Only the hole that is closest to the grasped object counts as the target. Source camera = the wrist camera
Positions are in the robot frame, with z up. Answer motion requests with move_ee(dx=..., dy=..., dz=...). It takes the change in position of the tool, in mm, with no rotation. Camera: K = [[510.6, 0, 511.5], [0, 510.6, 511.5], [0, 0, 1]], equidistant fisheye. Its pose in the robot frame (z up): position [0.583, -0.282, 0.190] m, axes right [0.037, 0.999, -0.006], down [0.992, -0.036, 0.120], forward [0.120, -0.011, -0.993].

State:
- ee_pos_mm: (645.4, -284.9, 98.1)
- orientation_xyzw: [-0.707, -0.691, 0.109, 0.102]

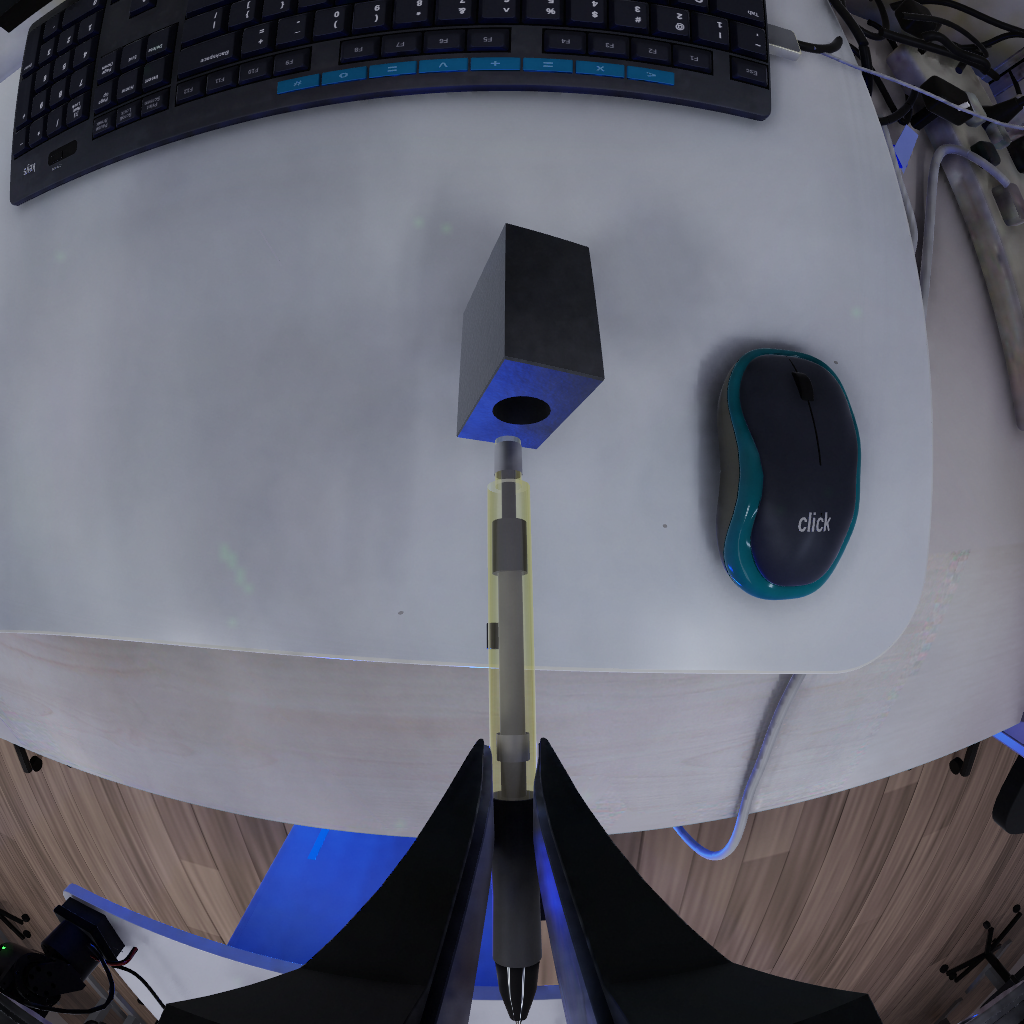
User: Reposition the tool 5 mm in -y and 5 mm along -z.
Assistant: move_ee(dx=0.0, dy=-5.0, dz=-5.0)

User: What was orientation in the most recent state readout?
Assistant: [-0.707, -0.691, 0.109, 0.102]

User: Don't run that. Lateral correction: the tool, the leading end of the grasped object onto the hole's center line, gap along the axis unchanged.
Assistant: move_ee(dx=-0.9, dy=3.3, dz=2.2)
